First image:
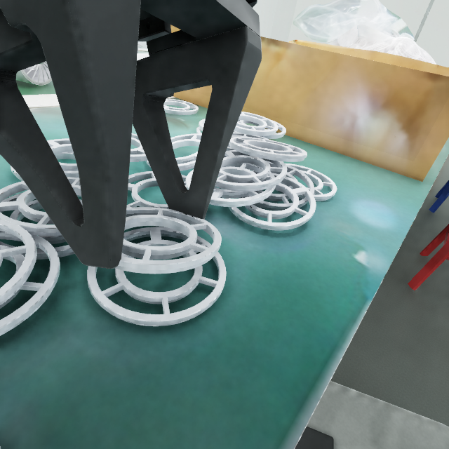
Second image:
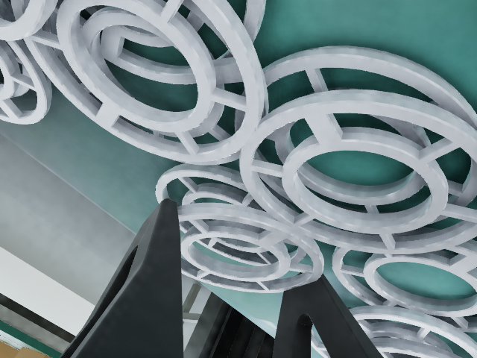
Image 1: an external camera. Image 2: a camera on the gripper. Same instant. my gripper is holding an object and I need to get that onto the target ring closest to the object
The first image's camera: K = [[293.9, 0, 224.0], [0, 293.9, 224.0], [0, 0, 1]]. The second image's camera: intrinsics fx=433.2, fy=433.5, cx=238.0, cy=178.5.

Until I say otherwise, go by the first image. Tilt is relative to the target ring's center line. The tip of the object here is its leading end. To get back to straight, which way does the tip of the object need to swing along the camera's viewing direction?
Away from the camera
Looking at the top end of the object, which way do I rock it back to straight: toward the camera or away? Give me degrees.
Toward the camera, 12°
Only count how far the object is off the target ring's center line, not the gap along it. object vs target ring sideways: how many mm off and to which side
2.8 mm, left
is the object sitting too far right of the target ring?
no
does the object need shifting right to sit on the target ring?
yes
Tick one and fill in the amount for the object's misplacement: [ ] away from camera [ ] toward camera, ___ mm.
Away from camera, 6.2 mm
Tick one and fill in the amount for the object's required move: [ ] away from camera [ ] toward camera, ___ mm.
Toward camera, 6.2 mm
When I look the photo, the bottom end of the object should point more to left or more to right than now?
right
